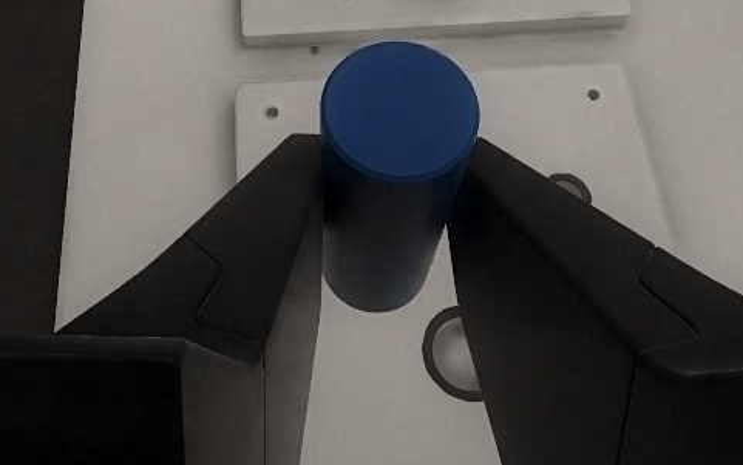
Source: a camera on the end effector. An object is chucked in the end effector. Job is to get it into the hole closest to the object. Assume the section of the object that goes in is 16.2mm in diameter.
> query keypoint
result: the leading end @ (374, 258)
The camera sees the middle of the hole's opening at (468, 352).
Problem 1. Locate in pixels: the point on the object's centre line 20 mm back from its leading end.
(381, 210)

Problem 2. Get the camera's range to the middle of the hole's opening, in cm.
23.0 cm

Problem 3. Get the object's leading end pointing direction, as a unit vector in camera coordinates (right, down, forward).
[0.04, 0.54, 0.84]

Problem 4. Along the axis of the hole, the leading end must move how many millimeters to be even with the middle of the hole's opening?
Can't tell exactly when looking along the axis: probably 90 to 114 mm. A look from the side would settle it.

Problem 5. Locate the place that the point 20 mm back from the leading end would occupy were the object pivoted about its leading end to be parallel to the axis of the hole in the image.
(381, 212)

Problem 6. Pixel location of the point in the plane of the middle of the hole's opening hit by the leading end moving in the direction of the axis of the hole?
(355, 373)

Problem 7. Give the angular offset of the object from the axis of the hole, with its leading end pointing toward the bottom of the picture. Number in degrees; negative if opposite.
1.0

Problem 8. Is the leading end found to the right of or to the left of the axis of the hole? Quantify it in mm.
27.3 mm left

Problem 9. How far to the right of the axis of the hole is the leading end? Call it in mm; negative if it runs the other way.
-27.3

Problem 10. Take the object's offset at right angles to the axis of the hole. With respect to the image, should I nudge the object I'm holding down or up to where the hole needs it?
up

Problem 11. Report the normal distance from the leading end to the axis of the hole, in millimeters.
27.7
